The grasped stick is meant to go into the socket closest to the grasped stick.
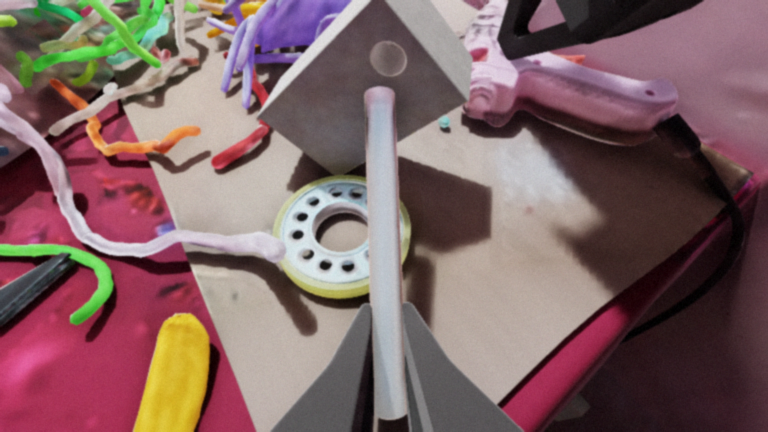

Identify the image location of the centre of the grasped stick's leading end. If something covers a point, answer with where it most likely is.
(379, 94)

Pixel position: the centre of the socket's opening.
(388, 59)

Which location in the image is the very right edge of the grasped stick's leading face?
(394, 95)

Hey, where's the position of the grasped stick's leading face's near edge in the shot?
(384, 86)

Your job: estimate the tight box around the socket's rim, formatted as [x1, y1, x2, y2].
[371, 42, 405, 74]

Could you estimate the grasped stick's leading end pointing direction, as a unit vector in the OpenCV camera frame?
[-0.03, -0.99, 0.16]

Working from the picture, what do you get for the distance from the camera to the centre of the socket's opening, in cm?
13.1 cm

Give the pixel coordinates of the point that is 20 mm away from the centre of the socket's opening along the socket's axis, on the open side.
(376, 95)

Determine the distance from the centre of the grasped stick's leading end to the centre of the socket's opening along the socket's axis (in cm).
1.37 cm

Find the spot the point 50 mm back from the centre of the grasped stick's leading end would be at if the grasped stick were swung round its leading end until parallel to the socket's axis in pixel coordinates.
(339, 216)

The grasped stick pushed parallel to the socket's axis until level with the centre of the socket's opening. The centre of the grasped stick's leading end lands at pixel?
(387, 70)

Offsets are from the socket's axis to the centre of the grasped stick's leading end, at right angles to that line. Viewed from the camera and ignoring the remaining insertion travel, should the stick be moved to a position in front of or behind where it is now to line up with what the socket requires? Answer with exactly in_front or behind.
in_front

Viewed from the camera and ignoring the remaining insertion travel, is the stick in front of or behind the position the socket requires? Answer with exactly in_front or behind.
behind

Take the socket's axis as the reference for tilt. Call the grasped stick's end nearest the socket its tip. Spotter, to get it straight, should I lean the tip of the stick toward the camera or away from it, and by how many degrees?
Away from the camera, 22°

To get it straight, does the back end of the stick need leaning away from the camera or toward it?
Toward the camera

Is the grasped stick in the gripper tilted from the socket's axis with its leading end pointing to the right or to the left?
Left

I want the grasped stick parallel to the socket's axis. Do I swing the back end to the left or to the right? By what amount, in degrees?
Left, 19 degrees

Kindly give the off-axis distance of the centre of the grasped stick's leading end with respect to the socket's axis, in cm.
0.43 cm
